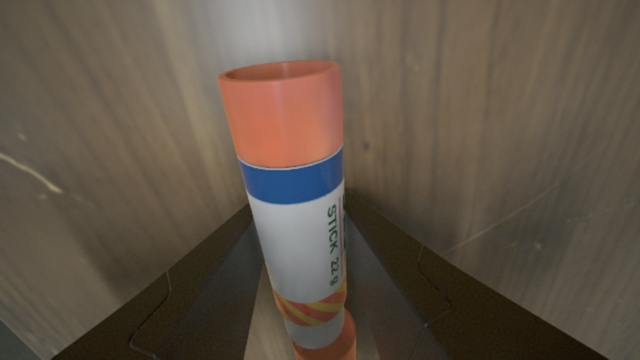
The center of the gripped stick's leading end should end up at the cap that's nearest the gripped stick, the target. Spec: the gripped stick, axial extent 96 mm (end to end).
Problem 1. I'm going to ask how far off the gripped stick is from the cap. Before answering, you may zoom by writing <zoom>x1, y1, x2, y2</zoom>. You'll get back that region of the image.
<zoom>170, 20, 510, 360</zoom>
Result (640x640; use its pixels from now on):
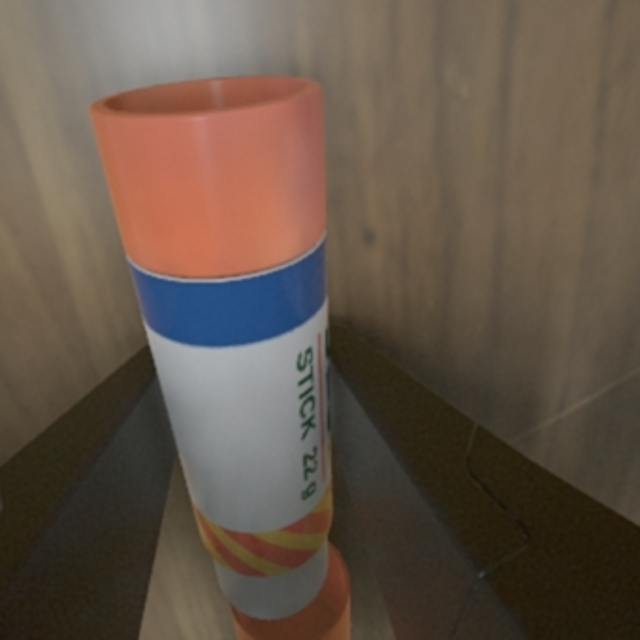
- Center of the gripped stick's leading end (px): (272, 559)
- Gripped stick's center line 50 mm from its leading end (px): (248, 389)
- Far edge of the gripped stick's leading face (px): (267, 510)
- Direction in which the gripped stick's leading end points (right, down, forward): [0.07, 0.85, 0.53]
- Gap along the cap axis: 5.9 mm
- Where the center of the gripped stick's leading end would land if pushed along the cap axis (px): (274, 576)
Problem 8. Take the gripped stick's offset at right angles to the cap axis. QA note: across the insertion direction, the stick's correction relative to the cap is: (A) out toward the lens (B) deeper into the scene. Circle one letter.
A
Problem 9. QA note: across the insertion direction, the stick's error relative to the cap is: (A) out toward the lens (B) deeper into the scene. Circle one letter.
B
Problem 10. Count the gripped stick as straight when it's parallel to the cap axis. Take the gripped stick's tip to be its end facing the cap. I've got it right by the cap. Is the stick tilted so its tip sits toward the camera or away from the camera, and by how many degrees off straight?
Tip away from the camera, 5°
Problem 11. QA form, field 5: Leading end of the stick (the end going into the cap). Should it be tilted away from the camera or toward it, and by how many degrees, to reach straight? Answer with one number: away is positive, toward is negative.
-5°
